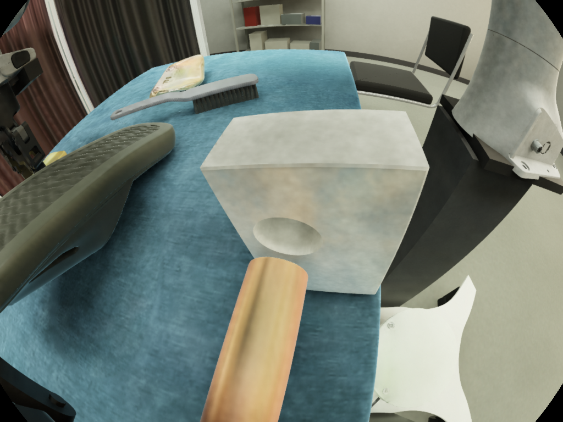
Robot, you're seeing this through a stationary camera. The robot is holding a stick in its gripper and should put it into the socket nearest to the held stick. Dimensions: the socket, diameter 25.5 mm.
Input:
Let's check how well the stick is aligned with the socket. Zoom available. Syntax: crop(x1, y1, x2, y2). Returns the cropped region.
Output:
crop(130, 122, 430, 422)
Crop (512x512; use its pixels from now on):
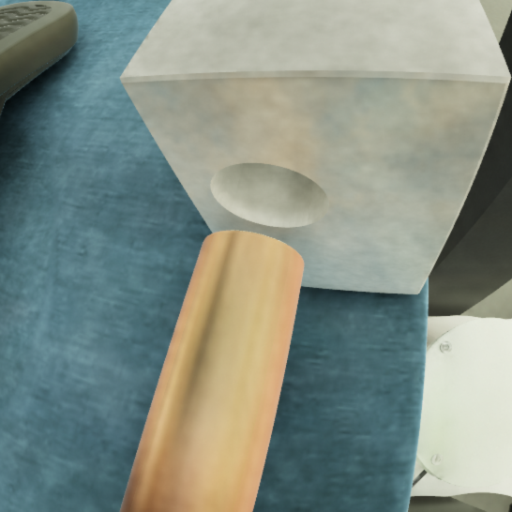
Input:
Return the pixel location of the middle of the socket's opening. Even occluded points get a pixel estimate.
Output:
(268, 199)
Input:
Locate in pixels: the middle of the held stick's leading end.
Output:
(253, 254)
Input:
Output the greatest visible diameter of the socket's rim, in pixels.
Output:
121 px
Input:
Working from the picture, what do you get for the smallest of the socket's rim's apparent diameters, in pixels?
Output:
60 px
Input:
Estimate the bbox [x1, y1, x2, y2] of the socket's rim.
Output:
[210, 162, 328, 227]
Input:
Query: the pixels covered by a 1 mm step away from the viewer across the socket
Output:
2.3
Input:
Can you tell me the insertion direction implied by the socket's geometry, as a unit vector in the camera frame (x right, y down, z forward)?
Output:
[0.20, -0.78, 0.59]
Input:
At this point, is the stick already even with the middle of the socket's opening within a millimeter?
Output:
No
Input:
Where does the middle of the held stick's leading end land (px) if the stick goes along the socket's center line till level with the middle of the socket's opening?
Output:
(259, 227)
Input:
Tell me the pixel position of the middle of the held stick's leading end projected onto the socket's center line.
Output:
(262, 229)
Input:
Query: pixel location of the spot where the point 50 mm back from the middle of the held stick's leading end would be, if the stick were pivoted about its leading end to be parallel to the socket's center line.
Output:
(203, 465)
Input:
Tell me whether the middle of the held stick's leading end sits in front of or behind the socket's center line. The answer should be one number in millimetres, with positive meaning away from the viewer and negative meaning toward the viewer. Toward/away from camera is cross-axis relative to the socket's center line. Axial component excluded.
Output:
14.8
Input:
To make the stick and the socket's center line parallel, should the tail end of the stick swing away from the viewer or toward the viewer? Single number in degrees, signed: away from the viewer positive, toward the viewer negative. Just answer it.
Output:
2
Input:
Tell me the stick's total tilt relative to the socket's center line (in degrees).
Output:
2°
